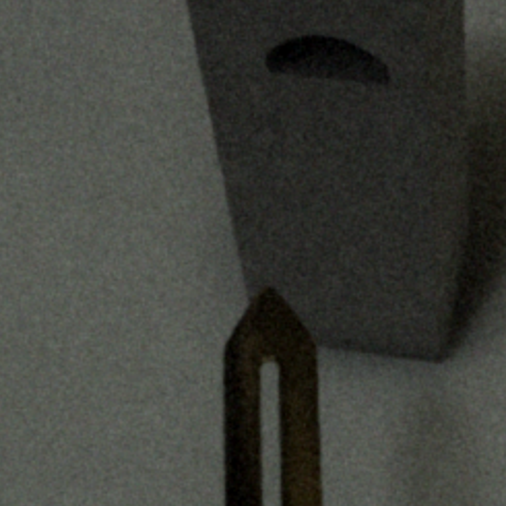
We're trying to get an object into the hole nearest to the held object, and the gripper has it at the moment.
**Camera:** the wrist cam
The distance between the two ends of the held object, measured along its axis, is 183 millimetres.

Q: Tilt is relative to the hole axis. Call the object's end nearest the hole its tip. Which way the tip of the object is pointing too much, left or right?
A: It points too much to the left.

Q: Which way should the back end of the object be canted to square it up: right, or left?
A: It should be canted left.

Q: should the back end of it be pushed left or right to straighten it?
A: left
